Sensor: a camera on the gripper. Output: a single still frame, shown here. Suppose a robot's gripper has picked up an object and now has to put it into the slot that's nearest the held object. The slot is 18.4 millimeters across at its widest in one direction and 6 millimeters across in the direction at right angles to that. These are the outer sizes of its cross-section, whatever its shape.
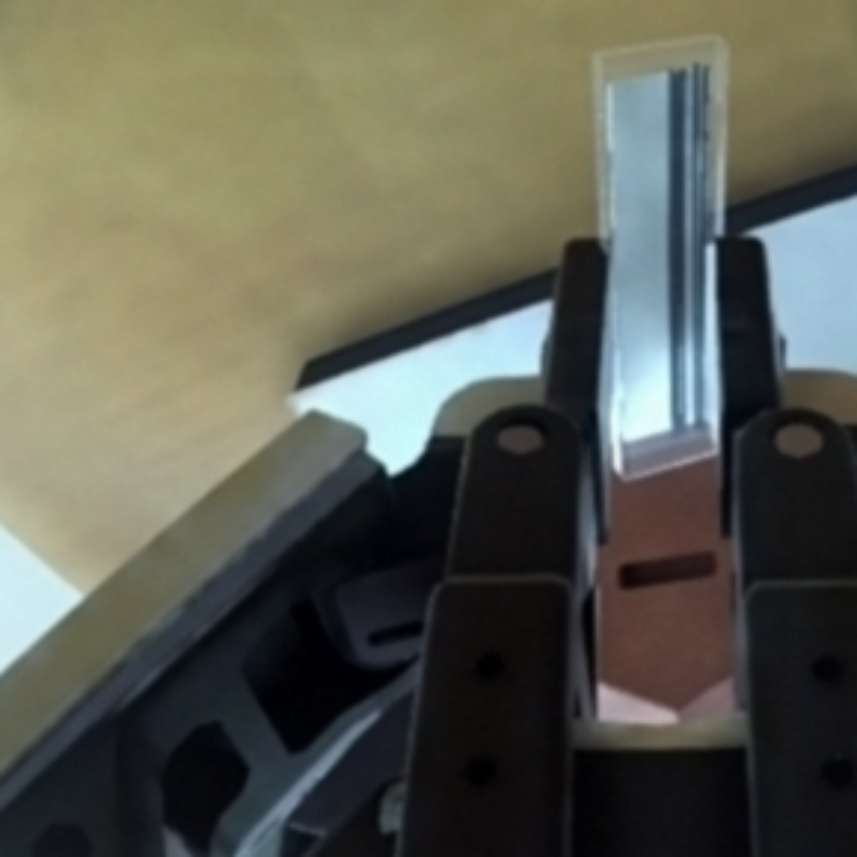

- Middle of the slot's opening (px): (666, 570)
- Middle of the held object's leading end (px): (667, 460)
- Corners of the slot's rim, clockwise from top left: (618, 565), (715, 549), (717, 575), (618, 591)
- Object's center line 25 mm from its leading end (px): (664, 330)
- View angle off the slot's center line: 38.4°
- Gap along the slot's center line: 33.3 mm
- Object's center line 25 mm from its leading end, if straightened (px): (628, 341)
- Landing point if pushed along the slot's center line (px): (709, 582)
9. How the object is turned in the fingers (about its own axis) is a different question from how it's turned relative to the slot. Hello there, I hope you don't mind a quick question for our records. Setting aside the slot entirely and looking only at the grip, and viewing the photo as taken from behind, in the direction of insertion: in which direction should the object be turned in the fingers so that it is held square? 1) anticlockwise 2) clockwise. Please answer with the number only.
2
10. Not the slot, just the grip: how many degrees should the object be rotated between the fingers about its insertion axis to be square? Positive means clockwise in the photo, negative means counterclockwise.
22.5°
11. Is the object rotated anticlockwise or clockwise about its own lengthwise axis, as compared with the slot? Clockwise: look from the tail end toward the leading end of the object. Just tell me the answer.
Anticlockwise
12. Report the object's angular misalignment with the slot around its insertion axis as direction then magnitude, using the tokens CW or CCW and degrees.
CCW 21.4
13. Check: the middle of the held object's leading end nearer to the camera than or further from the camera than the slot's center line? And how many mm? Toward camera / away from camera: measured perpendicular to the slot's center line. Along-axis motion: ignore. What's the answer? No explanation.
6.0 mm nearer
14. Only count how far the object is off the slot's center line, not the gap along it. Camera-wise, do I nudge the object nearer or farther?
farther
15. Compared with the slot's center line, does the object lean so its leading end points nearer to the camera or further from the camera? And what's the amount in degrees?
1.0° nearer
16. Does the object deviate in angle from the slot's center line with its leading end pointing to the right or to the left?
Left
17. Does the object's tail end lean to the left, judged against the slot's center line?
No
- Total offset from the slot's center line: 8.7 mm
